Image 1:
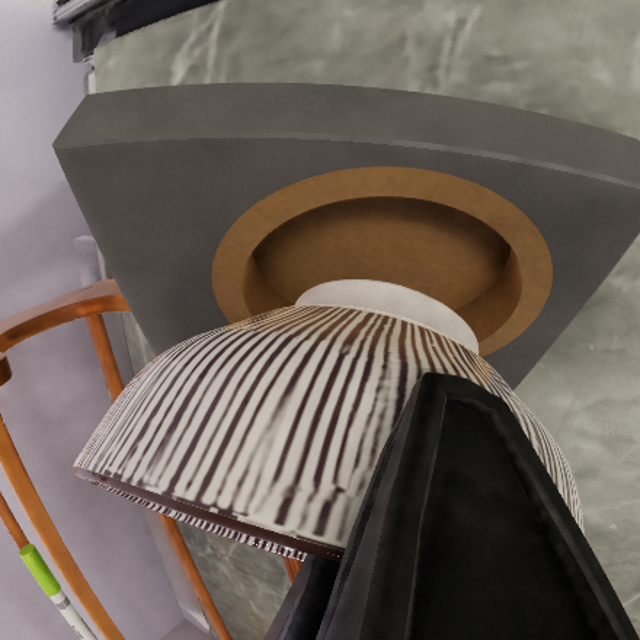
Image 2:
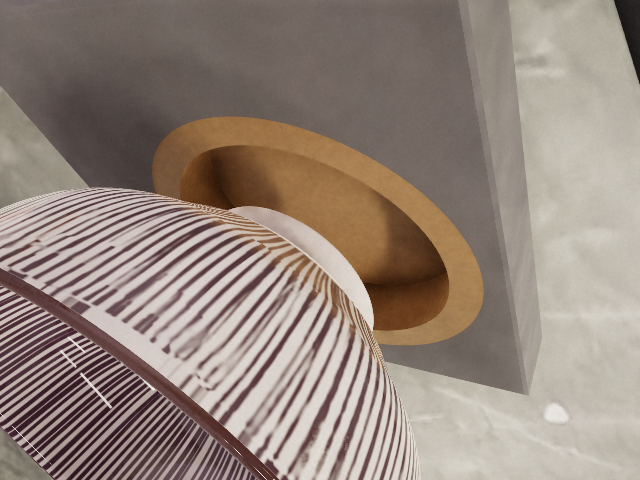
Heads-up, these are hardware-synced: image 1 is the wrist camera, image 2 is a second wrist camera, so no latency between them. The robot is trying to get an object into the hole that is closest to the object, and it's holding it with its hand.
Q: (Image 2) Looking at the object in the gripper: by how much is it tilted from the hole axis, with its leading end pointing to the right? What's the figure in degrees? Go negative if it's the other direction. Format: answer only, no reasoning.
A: 11
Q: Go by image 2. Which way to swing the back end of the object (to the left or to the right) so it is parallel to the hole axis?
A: right
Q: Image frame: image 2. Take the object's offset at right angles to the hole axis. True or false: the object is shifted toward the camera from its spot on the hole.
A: False
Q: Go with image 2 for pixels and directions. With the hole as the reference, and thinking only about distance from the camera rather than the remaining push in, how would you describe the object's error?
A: Further from the camera than the target
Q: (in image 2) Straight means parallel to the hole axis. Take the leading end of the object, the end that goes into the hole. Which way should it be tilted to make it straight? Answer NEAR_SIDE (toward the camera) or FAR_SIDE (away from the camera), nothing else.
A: NEAR_SIDE
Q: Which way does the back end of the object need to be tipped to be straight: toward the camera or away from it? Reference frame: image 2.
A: The back end needs to be tipped away from the camera.
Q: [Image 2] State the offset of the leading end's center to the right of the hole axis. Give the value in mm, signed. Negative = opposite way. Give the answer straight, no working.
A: -0.5
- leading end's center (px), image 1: (385, 335)
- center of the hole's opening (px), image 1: (382, 300)
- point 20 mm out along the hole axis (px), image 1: (384, 366)
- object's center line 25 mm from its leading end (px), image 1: (361, 424)
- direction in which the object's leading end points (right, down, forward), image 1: [0.27, -0.88, 0.39]
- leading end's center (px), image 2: (288, 284)
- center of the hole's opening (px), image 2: (307, 251)
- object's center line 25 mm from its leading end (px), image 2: (230, 354)
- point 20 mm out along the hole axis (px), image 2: (275, 315)
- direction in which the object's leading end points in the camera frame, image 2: [0.50, -0.60, 0.62]
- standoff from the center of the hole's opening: 10.4 mm
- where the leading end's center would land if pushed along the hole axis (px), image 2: (305, 252)
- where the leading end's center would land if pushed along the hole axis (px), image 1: (384, 303)
